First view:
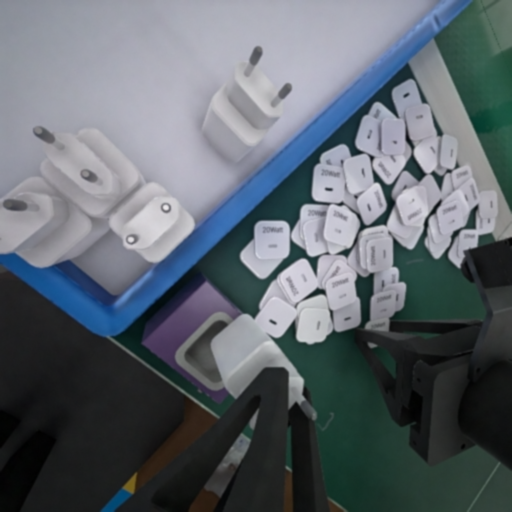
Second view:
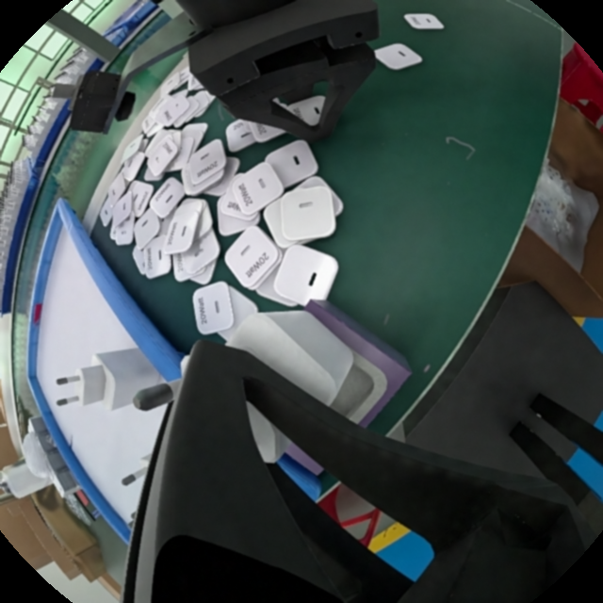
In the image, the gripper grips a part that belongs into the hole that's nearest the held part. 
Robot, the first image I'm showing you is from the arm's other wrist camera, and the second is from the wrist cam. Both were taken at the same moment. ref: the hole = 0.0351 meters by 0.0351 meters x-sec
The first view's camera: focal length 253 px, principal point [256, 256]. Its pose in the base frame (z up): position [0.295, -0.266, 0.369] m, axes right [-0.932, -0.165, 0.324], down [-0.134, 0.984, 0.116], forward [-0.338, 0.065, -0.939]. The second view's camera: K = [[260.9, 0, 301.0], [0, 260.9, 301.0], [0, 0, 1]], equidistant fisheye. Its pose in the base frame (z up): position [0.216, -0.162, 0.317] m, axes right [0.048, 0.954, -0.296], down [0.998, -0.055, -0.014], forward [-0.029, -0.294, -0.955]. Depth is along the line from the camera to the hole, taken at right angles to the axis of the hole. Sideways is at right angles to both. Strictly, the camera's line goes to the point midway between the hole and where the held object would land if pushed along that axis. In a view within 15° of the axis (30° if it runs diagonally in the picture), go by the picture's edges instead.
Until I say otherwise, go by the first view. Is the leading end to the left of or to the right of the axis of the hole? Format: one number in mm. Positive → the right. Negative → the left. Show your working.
Leading end at [240, 343], hole at [218, 351]
Gap along the axis ≈ 2.0 mm
Pushed straight in, it lands at [240, 341]
Its miss has a component of 24.1 px to the right
Scale that way ≈ 1.52 px/mm
Offset = 24.1 / 1.52 = 15.9 mm
So: 15.9

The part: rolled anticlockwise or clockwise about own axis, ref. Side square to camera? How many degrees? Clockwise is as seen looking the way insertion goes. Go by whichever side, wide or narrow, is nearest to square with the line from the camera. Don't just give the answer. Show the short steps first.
Across its leading end, its midline runs from [221, 359] to [259, 326]
Square to the camera, that would run from [220, 357] to [260, 329]
So it's rolled about 7° anticlockwise
So: 7° anticlockwise

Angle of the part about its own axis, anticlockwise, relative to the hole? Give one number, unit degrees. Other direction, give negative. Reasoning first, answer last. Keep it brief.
Across its leading end, its midline runs from [221, 359] to [259, 326]
Matched to the hole, that would run from [223, 361] to [257, 325]
So it's rolled about 6° clockwise
So: -6

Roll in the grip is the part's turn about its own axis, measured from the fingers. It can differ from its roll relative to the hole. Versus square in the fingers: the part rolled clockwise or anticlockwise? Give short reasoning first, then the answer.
Across its leading end, its midline runs from [221, 359] to [259, 326]
Square in the fingers, that would run from [223, 361] to [257, 324]
So it's rolled about 7° clockwise
So: clockwise

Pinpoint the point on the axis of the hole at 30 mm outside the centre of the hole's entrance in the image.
[228, 377]

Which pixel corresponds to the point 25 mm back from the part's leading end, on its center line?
[252, 361]

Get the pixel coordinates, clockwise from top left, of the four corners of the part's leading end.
[206, 343], [245, 309], [272, 342], [236, 375]

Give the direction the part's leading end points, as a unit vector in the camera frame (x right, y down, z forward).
[-0.33, -0.12, 0.94]

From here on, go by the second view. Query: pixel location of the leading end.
[305, 358]

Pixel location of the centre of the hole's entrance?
[323, 389]

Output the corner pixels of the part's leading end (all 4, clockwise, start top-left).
[301, 304], [359, 357], [308, 409], [256, 358]

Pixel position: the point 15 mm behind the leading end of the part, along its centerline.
[294, 366]

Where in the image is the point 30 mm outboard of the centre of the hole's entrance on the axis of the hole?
[304, 415]

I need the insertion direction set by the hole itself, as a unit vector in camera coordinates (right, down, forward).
[0.30, 0.01, 0.96]

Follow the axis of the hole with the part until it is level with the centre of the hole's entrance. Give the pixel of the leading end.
[306, 358]
